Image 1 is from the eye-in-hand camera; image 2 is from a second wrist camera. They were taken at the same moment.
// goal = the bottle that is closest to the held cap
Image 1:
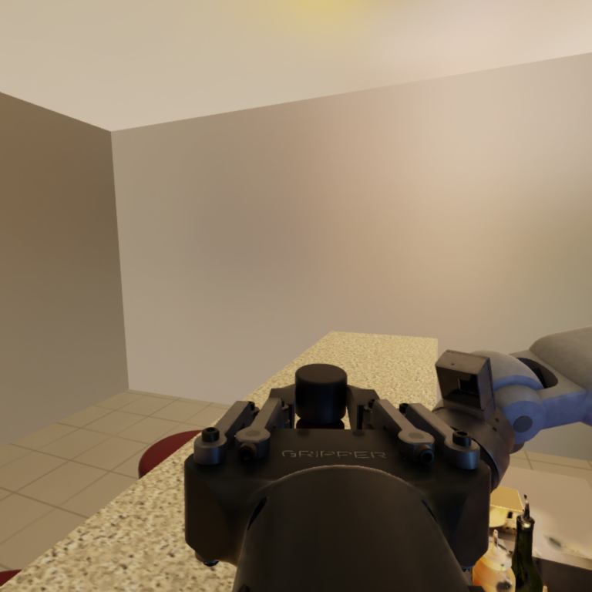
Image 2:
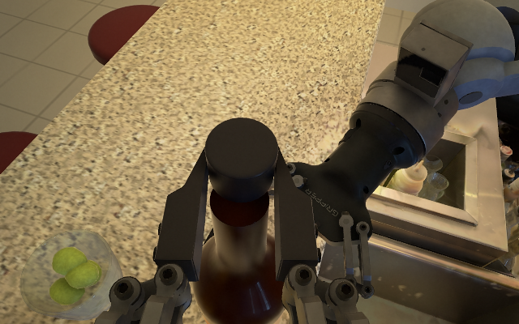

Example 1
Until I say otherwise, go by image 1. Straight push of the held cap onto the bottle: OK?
Not yet. Swing the held cap's upper end 4.7 degrees away from the camera, pivoting on its bottom. Shift the held cap 12 mm towards the camera. Then slide it straight on.
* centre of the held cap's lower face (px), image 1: (320, 409)
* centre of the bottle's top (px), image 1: (320, 424)
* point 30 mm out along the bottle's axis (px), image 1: (319, 373)
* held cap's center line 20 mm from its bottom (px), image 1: (320, 378)
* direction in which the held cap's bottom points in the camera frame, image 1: [-0.01, 0.98, 0.20]
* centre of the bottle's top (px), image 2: (239, 198)
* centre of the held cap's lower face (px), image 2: (241, 172)
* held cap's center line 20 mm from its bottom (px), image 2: (241, 150)
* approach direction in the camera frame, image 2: [-0.03, 0.57, 0.82]
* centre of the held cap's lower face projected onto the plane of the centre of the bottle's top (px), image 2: (241, 176)
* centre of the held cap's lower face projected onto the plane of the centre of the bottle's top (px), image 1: (320, 414)
